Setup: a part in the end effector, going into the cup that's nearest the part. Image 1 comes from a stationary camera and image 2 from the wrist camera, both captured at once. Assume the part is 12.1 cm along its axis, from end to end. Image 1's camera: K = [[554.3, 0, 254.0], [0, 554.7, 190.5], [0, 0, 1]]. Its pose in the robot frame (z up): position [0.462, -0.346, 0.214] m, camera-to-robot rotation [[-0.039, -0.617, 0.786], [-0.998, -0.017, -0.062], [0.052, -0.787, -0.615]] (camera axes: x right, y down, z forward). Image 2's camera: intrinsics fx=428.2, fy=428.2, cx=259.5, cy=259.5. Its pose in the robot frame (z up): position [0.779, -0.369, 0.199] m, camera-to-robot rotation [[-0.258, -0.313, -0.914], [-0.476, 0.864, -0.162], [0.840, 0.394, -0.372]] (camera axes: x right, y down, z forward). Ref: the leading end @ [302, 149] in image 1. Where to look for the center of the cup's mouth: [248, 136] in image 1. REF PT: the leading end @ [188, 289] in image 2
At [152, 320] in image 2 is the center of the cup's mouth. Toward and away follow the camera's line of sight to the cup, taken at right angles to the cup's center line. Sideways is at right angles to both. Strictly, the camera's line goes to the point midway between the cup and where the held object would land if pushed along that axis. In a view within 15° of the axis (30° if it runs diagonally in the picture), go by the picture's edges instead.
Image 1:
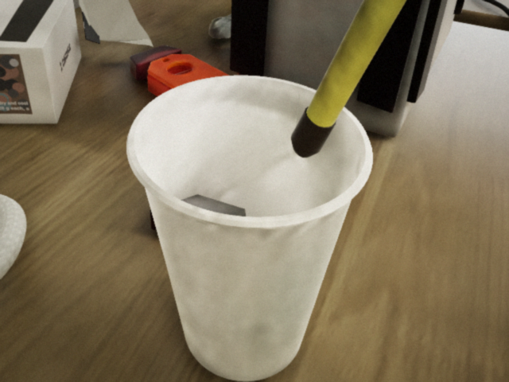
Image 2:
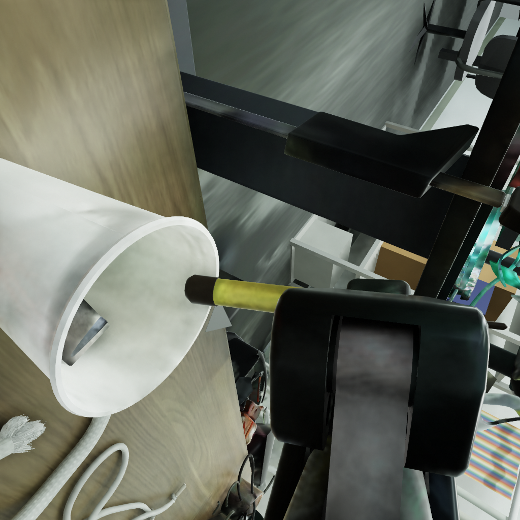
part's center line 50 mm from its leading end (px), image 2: [304, 306]
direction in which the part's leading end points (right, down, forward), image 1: [-0.36, 0.71, 0.61]

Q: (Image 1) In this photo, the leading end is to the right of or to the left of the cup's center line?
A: right

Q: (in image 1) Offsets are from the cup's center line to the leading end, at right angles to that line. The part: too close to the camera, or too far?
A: Too close

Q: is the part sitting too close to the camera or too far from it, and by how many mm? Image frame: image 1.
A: too close to the camera, 7.5 mm
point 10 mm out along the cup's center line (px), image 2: [171, 331]
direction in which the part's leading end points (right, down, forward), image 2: [-0.96, -0.12, 0.25]
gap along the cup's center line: 1.8 mm
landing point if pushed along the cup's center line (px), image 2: [185, 287]

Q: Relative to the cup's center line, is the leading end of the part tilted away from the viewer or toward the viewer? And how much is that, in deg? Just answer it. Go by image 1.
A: away, 1°

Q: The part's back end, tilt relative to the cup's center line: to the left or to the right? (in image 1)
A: right

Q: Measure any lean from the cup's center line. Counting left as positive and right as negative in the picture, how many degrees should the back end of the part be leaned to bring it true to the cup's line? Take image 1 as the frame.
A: 18°
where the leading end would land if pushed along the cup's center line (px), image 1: [302, 153]
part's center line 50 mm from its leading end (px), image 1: [376, 15]
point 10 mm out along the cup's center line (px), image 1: [250, 111]

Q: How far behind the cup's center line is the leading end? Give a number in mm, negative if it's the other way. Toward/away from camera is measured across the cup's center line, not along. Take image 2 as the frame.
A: 9.1

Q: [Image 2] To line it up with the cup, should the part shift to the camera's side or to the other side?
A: the camera's side
